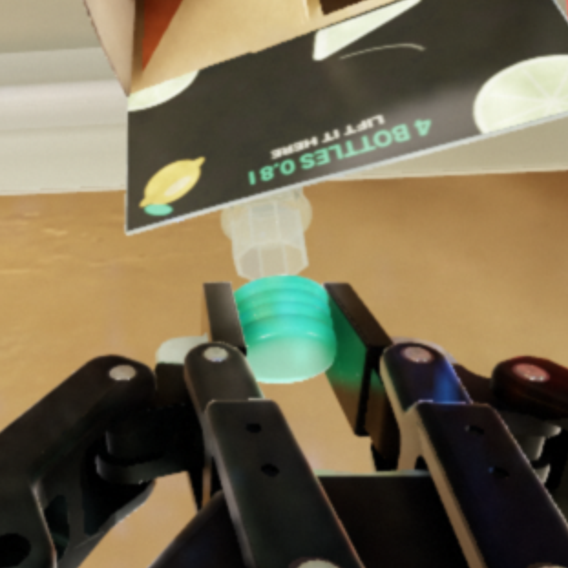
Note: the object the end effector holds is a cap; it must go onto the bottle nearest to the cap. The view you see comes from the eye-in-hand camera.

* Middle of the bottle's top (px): (271, 262)
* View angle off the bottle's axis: 53°
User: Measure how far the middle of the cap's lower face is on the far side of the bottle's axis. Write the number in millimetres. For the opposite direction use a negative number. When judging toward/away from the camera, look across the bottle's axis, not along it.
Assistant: -2
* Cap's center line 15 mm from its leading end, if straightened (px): (282, 354)
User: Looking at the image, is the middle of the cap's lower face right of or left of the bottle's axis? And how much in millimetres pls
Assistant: 0 mm
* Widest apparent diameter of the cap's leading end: 103 px
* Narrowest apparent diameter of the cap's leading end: 56 px
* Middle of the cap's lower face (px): (276, 302)
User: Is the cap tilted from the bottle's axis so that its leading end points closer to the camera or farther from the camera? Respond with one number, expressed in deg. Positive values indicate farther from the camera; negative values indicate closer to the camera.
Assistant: 0
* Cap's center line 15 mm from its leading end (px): (283, 354)
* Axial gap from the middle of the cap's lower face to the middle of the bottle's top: 14 mm
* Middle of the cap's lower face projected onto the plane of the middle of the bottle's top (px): (271, 258)
